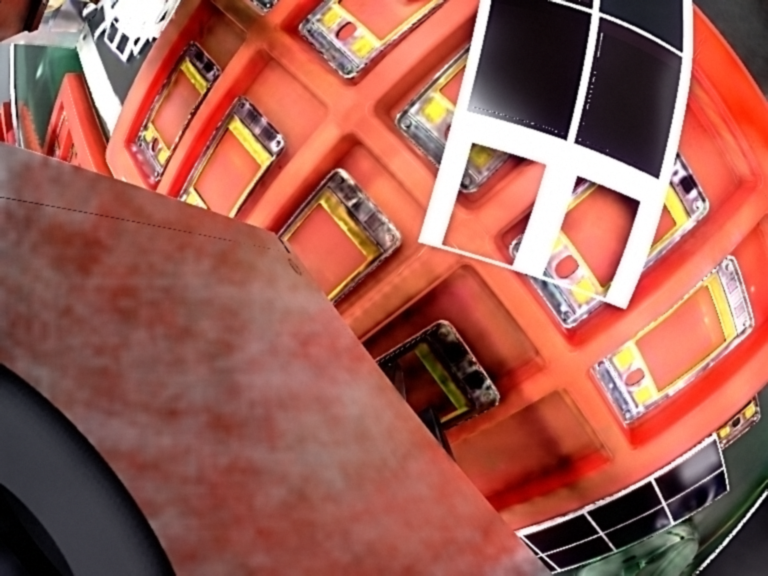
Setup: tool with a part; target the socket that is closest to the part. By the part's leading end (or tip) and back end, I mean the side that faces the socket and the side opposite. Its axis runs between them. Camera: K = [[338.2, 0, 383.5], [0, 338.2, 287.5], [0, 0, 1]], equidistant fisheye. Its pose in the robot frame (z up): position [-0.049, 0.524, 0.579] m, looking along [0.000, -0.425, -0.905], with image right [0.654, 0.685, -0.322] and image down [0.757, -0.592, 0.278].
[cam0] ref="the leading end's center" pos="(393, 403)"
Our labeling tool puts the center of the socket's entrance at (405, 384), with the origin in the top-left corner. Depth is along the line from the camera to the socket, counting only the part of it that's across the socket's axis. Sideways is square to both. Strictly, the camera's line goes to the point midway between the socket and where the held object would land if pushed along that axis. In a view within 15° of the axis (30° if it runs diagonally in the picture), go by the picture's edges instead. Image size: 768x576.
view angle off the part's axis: 35°
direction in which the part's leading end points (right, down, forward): [0.26, -0.22, 0.94]
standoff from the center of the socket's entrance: 6.0 mm
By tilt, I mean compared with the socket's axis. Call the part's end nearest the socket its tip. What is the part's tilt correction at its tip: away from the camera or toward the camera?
The tip needs 5° toward the camera.
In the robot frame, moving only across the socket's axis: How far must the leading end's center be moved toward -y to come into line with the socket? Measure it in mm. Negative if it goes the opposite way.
-8.7
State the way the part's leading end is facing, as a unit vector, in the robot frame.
[0.01, -0.09, -1.00]
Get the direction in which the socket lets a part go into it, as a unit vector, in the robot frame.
[0.00, 0.00, -1.00]
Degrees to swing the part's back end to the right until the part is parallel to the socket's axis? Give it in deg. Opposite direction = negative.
-2
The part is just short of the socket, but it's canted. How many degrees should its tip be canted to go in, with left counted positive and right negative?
-2°
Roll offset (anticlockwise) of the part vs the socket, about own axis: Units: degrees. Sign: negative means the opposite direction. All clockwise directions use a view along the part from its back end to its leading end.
-5
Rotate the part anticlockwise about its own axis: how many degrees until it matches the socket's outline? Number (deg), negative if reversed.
5
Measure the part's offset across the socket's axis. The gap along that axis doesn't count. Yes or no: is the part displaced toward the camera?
No
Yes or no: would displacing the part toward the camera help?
Yes
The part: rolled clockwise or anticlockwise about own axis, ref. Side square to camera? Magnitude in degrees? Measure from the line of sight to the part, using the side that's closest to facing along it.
clockwise, 32°
